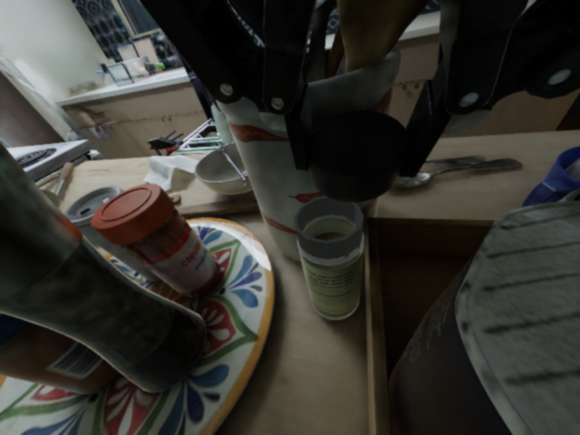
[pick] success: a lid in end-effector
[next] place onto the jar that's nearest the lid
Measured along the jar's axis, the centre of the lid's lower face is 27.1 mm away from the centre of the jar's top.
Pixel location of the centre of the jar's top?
(327, 216)
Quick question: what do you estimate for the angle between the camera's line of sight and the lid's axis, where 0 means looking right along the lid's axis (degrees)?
44 degrees
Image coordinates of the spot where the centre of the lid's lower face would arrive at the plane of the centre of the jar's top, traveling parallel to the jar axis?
(352, 203)
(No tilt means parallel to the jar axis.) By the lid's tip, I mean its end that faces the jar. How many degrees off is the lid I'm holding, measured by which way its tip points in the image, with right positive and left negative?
-2°
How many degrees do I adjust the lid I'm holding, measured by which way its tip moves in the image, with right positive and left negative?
2°
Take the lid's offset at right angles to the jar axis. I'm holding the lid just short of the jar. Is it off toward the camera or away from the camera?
It's off away from the camera.
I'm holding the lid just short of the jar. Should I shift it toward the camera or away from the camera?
I should shift it toward the camera.
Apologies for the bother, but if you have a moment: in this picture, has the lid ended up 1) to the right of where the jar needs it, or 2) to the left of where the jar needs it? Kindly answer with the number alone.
1
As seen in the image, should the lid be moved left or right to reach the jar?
Left
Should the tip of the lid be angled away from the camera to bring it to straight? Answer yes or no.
no
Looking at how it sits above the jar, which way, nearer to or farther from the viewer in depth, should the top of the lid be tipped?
Away from the viewer
